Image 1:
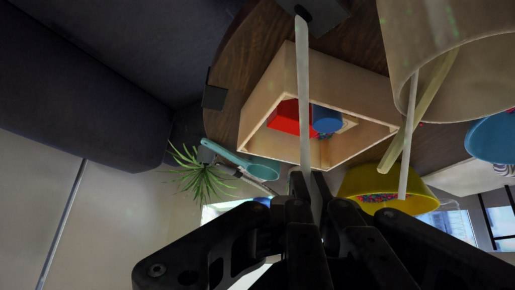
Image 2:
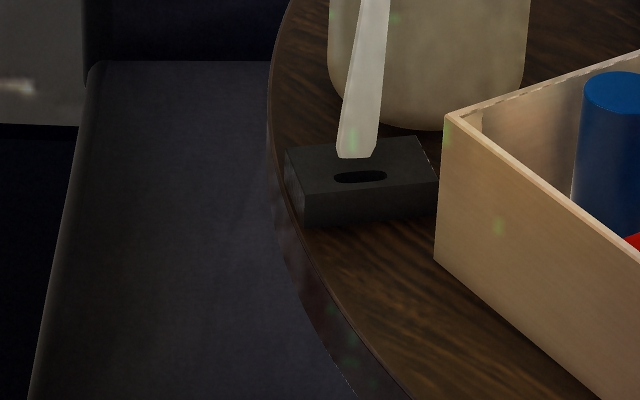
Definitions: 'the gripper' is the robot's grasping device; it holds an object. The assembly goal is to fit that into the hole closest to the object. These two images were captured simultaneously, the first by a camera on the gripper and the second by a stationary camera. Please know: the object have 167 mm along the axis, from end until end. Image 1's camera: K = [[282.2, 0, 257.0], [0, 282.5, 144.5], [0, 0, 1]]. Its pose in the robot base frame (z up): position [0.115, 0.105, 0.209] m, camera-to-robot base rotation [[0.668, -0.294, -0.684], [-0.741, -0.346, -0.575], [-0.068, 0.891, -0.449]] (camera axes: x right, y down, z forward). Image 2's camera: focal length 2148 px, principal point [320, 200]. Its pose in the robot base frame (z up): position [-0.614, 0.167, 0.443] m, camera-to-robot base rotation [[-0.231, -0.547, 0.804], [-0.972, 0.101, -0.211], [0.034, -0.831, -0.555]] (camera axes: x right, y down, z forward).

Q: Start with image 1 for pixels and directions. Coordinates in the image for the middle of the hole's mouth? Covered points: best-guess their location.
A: [303, 13]
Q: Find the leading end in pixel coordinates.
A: [301, 19]
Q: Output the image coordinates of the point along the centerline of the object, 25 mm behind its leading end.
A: [302, 45]
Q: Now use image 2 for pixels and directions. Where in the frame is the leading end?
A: [354, 156]
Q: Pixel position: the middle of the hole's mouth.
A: [360, 176]
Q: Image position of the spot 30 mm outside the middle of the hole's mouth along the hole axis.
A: [364, 106]
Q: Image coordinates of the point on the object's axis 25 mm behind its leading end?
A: [362, 97]
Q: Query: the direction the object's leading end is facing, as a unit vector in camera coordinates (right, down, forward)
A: [-0.10, 0.82, 0.57]
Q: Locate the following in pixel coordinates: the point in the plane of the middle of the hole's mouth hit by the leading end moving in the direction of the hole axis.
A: [353, 177]
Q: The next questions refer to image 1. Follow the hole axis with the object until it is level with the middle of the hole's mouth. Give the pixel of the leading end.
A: [301, 11]
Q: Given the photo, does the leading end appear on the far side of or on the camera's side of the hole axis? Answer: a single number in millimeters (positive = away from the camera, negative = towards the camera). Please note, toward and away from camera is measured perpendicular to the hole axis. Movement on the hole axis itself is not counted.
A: -2.2
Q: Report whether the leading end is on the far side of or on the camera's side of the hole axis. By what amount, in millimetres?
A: 2.2 mm to the camera's side
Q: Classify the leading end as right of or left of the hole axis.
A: Left
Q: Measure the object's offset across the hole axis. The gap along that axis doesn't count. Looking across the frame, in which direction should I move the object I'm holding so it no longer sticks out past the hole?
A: To the right.
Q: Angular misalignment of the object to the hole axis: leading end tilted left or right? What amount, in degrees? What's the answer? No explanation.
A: 1° left
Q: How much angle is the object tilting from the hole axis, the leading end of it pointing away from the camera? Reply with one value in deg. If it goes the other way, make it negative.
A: -4
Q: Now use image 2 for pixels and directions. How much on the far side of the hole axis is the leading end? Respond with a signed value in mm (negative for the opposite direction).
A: -0.5
